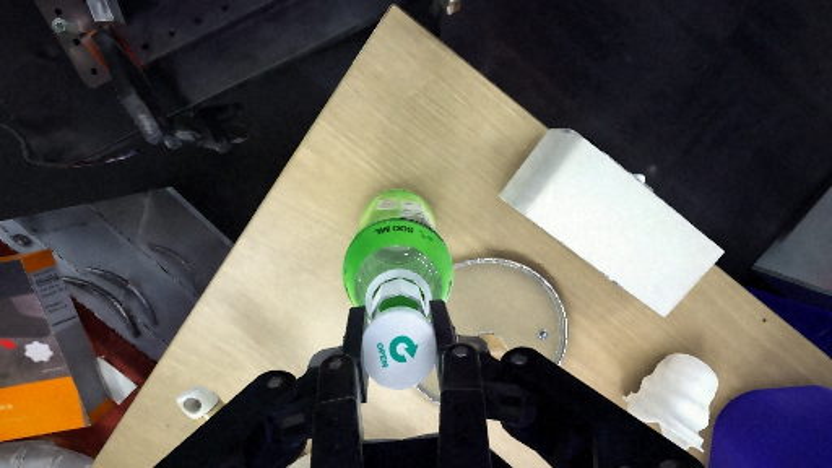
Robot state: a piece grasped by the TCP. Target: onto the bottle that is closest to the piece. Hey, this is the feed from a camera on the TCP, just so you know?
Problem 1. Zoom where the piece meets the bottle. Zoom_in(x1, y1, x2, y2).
zoom_in(300, 230, 470, 400)
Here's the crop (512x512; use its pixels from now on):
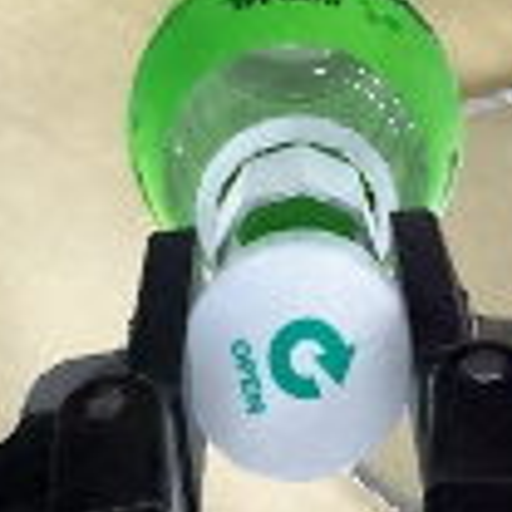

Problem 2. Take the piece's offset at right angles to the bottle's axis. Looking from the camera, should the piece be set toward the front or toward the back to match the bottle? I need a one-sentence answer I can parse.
It should be set toward the front.

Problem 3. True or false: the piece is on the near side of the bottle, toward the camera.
False

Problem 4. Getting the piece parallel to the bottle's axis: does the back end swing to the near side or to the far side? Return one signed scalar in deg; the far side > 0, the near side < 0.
20

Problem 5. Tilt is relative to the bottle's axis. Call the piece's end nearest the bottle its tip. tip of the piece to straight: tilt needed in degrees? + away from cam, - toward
-20°

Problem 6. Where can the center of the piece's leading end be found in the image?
(301, 335)

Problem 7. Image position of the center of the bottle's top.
(298, 262)

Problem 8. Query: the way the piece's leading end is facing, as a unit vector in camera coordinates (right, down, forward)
[-0.02, 0.12, 0.99]

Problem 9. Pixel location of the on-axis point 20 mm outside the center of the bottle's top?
(299, 329)

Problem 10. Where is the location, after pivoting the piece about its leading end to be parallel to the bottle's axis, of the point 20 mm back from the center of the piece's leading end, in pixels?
(302, 414)

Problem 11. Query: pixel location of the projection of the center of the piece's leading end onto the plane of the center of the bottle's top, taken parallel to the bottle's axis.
(301, 305)

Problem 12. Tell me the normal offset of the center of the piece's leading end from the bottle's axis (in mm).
7 mm
